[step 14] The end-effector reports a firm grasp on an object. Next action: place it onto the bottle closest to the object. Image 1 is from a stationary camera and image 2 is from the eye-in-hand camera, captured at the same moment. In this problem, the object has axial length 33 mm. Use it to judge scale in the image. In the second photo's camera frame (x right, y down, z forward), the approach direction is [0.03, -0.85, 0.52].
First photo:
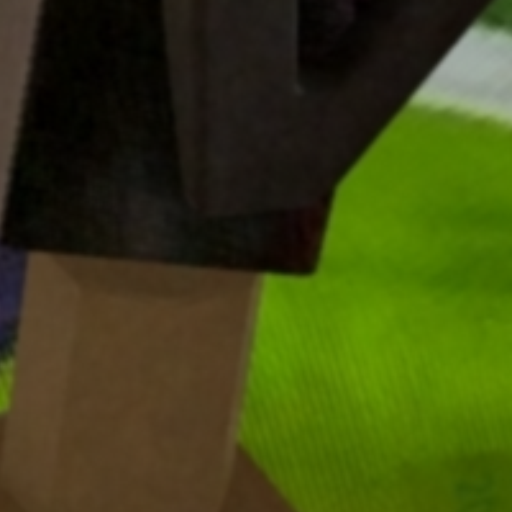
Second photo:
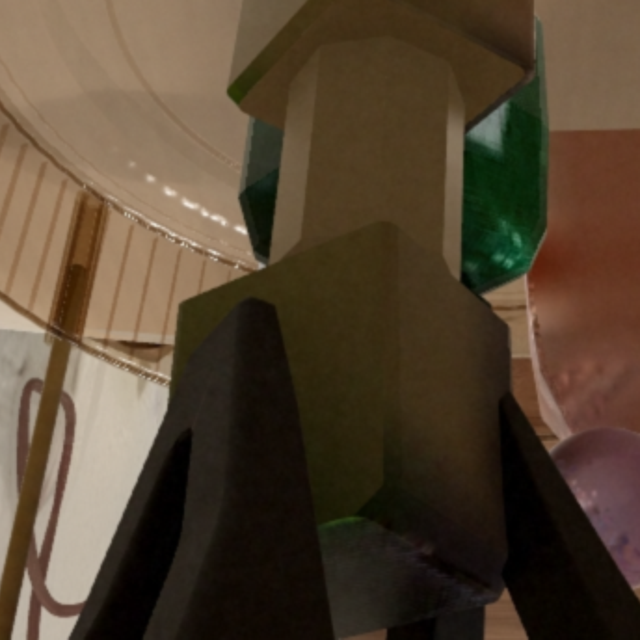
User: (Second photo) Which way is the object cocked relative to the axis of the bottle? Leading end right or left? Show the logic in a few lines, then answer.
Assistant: Leading end at [346, 319]
30 mm back along its center line: [336, 555]
If it were straight, that would be at [327, 562]
The difference has a component of 8.6 px right
At about 9.37 px/mm, that's 8.6 / 9.37 = 0.9 mm
Its tail end leans asin(0.9 / 30) = 2° that way, so its leading end points left
=> Left

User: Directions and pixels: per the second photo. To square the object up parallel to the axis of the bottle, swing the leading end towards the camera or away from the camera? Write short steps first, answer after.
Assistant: If it were straight, the object would be seen about 61° from end-on
It's seen about 57° from end-on
Its tail end leans 61 - 57 = 4° towards the camera, so its leading end points away from the camera
=> Towards

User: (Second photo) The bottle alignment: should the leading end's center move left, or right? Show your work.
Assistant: Leading end at [346, 319], bottle at [364, 282]
Gap along the axis ≈ 5.3 mm
Pushed straight on, it lands at [349, 281]
Its miss has a component of 14.7 px left
Scale that way ≈ 8.19 px/mm
Offset = 14.7 / 8.19 = 1.8 mm
=> Right

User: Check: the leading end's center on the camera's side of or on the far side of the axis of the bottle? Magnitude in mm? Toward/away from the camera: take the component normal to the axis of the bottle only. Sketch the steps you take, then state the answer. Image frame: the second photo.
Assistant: The second photo: leading end at [346, 319], bottle at [364, 282]
The first photo: leading end at [143, 183], bottle at [151, 236]
Let g be the gap along the axis, d the offset away from the second photo's camera, and s the offset to the right in the second photo
s ≈ -1.8 mm
In the second photo it looks 4.5 mm out along the axis: 0.86 g + 0.51 d = 4.5
In the first photo it looks 4.8 mm out along the axis: 0.82 g - 0.5 d - 0.26 s = 4.8
Solving: g = 5.3 mm, d = 0.0 mm
=> 0.0 mm

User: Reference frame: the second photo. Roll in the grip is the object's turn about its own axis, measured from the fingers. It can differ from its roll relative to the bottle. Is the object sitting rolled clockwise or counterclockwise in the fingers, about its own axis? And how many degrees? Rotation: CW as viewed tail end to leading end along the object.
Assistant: Clockwise, 23°
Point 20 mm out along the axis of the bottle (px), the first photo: [177, 61]
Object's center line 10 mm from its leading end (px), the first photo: [162, 94]
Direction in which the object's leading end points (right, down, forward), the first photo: [-0.19, 0.78, 0.59]
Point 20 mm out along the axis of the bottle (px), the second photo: [353, 433]
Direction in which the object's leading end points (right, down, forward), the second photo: [-0.01, -0.81, 0.58]
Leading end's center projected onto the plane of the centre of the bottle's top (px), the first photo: [136, 228]

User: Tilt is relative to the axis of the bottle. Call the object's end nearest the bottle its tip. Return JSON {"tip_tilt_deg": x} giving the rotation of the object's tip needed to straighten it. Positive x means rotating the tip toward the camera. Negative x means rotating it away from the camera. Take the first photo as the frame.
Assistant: {"tip_tilt_deg": -3}
